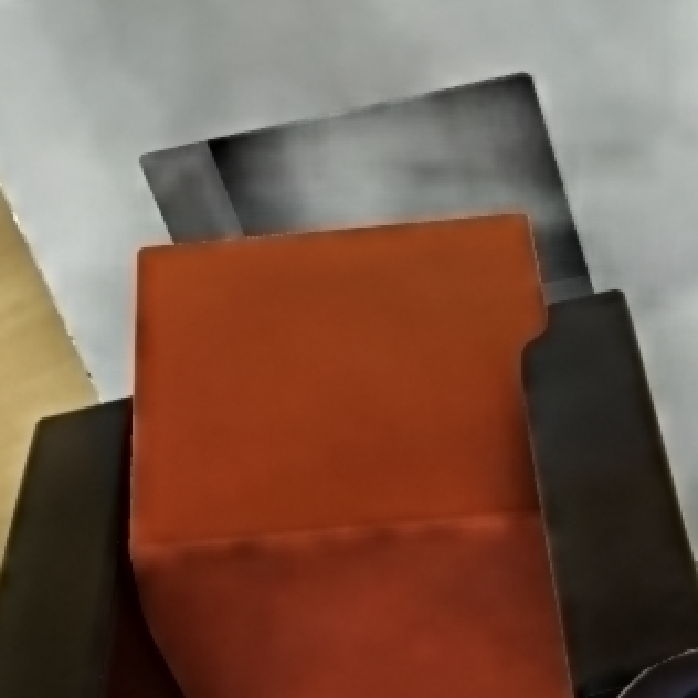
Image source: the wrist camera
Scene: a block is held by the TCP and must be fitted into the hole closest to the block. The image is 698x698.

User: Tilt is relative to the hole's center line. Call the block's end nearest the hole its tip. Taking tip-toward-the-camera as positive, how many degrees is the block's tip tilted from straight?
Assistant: 6 degrees
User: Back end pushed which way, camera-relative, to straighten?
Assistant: Toward the camera.
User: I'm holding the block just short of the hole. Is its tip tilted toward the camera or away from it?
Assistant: Toward the camera.
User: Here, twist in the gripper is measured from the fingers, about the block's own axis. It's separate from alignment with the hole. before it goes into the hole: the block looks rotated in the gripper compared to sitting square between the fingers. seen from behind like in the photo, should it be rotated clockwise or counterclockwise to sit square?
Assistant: counterclockwise
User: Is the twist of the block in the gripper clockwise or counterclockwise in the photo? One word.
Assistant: clockwise
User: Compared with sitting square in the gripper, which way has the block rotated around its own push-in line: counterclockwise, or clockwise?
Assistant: It has rotated clockwise, by 11 degrees.
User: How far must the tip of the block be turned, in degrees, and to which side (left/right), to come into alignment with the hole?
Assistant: 9 degrees, right
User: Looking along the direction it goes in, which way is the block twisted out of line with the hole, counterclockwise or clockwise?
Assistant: It's twisted 13° clockwise out of line.
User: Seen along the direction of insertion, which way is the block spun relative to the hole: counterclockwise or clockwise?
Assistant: It's spun clockwise.
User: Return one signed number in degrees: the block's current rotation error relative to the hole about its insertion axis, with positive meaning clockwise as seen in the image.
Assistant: 13
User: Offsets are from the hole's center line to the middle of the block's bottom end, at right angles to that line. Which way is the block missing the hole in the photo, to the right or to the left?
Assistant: It's missing it to the left.
